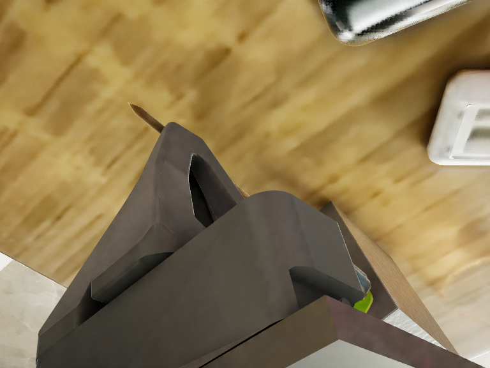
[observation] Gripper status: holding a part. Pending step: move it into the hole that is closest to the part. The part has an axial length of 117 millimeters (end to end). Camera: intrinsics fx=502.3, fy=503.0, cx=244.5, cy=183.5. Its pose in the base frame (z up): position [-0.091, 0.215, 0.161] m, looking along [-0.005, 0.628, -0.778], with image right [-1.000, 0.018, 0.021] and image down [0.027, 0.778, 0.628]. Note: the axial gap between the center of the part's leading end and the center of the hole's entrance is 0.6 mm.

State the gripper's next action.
Tilt the part's rear end 4.4 degrees toward the camera, pivoting on its leading end. Shift the part 7 mm down in the image. Then guide it straight in.
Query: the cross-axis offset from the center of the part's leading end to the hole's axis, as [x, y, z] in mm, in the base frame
[4.7, 4.1, 2.5]
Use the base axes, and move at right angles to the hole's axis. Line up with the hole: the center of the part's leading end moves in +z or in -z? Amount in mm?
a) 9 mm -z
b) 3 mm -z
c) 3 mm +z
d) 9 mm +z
c
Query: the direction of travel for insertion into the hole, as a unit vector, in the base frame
[-0.66, 0.75, 0.00]
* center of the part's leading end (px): (360, 291)
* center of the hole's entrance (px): (349, 304)
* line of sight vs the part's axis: 48.5 degrees
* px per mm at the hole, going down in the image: 2.5
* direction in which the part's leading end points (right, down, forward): [0.71, 0.58, 0.41]
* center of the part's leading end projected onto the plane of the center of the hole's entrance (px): (361, 292)
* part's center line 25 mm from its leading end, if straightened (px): (323, 260)
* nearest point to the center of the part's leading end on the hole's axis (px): (349, 303)
